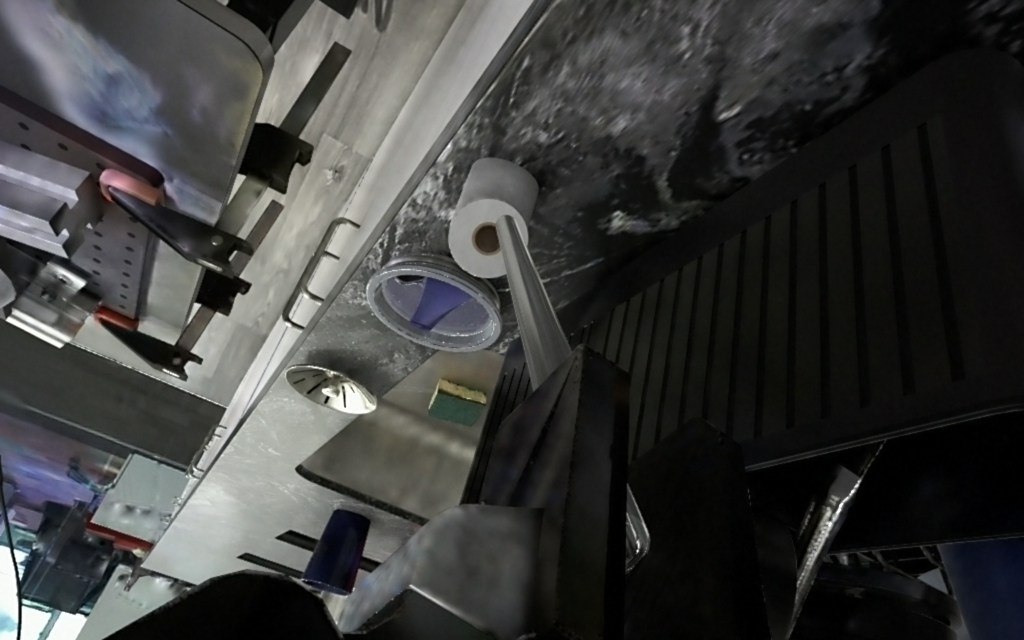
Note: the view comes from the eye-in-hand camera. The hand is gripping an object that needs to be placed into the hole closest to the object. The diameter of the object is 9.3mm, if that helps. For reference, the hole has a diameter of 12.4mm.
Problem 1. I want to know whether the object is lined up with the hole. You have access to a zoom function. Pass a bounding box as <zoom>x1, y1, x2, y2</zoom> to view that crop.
<zoom>470, 180, 570, 280</zoom>
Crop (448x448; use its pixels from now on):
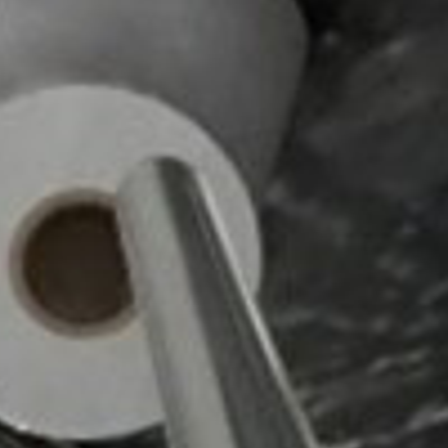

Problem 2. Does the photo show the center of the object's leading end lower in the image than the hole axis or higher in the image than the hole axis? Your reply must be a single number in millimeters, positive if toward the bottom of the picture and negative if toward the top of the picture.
-7.2

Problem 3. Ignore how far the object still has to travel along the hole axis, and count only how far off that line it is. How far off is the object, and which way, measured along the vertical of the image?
7.2 mm toward the top

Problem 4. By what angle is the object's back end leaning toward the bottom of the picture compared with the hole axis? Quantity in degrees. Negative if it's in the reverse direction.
+2

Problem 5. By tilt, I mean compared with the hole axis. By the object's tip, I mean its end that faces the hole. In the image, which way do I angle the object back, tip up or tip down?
Tip down

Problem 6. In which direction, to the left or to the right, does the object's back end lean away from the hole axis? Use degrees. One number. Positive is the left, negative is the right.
0

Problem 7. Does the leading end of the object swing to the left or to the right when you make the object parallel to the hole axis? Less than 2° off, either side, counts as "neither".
neither

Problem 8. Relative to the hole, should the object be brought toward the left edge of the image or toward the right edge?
It should be brought toward the left edge.
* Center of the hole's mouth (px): (83, 264)
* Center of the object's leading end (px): (163, 203)
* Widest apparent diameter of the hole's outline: 124 px
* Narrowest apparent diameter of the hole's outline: 122 px
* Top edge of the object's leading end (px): (163, 155)
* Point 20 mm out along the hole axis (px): (90, 298)
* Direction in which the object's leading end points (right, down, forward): [-0.06, -0.31, 0.95]

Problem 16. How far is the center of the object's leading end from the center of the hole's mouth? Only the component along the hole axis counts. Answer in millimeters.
Unclear from nearly end-on: probably 0 to 30 mm. A side view would help.
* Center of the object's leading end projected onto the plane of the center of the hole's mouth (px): (157, 191)
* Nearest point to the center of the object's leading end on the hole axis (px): (86, 278)
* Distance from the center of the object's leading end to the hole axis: 10.4 mm
